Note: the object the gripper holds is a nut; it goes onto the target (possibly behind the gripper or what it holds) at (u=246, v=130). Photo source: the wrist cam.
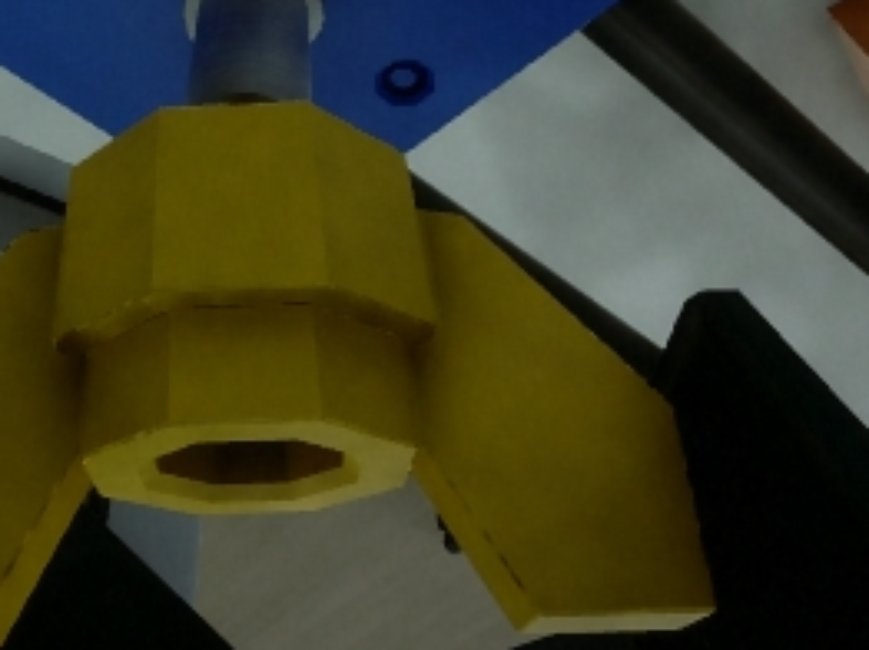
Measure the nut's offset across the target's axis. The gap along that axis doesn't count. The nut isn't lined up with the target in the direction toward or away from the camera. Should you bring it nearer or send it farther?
Farther
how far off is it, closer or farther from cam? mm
closer, 2.9 mm
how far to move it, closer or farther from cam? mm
farther, 2.9 mm
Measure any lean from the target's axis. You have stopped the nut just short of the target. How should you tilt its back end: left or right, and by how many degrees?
Left, 5°
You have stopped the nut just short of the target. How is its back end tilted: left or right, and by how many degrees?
Right, 5°
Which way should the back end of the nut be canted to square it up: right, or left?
It should be canted left.
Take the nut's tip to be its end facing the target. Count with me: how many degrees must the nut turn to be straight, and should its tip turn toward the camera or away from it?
14 degrees, away from the camera.
